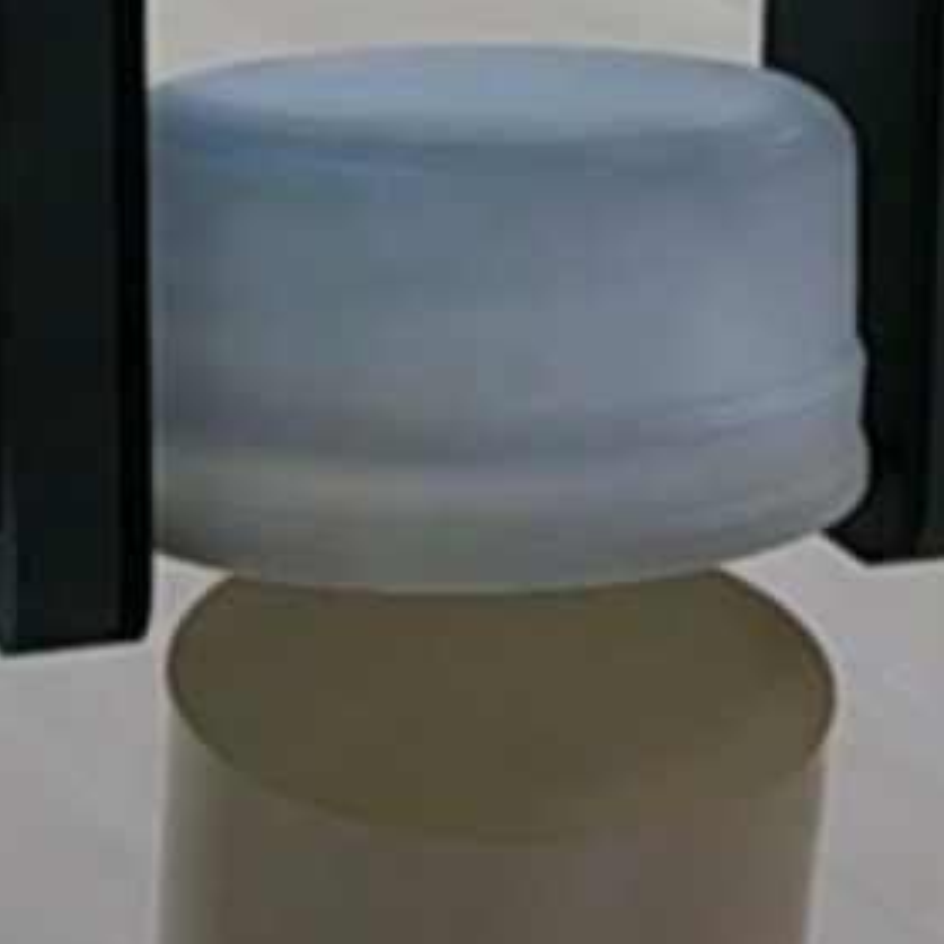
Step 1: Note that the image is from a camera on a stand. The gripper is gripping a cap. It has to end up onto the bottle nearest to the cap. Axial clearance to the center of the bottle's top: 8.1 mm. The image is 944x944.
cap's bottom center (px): [482, 483]
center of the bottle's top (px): [506, 668]
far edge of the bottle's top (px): [517, 517]
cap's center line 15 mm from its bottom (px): [482, 207]
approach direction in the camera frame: [-0.12, 0.94, 0.31]
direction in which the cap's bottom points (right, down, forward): [-0.02, 0.99, 0.13]
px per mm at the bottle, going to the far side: 9.2
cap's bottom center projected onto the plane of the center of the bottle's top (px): [471, 618]
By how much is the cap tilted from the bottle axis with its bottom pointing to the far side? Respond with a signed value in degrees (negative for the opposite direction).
-11
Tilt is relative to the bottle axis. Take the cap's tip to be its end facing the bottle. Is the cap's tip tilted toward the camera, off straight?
Yes.
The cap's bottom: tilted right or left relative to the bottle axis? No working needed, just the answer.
right
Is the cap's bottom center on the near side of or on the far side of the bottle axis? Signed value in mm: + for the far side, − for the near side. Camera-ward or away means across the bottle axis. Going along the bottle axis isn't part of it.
+5.2
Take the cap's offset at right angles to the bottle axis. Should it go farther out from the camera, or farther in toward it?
Farther in toward the camera, 5.2 mm.
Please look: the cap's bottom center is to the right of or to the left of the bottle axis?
left
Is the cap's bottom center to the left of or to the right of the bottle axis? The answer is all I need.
left
